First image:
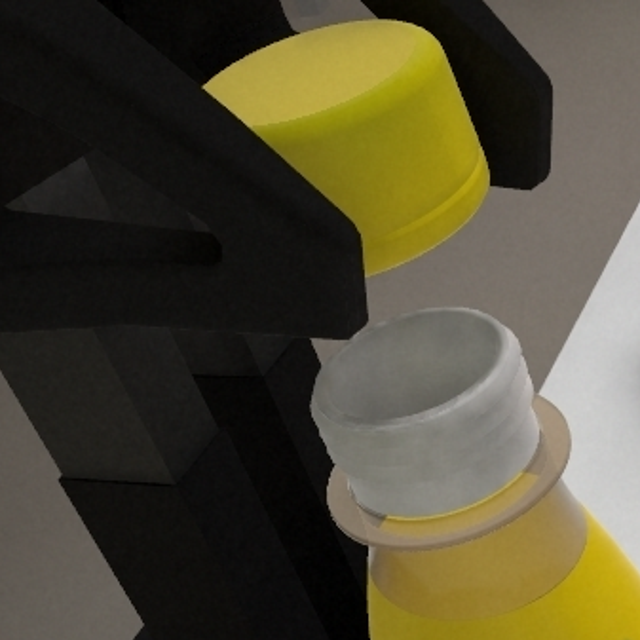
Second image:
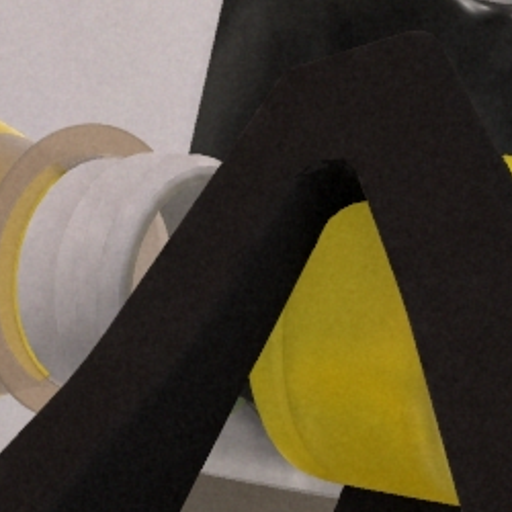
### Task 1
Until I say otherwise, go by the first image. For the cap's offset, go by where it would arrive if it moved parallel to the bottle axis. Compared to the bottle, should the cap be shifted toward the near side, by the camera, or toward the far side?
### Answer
Toward the near side, 2.4 mm.
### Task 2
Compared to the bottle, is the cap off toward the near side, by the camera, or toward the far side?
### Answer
Toward the far side, 2.4 mm.
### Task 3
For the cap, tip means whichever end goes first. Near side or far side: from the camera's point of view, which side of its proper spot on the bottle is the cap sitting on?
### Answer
Far side
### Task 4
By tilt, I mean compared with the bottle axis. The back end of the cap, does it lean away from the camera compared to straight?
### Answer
Yes
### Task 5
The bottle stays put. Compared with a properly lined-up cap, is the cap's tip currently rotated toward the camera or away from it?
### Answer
The tip is rotated 2° toward the camera.
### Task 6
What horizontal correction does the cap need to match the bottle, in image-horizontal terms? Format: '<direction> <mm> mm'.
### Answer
left 0.9 mm
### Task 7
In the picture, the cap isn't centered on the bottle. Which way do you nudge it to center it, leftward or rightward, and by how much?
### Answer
Leftward, 0.9 mm
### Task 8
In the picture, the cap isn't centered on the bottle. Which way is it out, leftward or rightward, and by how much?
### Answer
Rightward, 0.9 mm
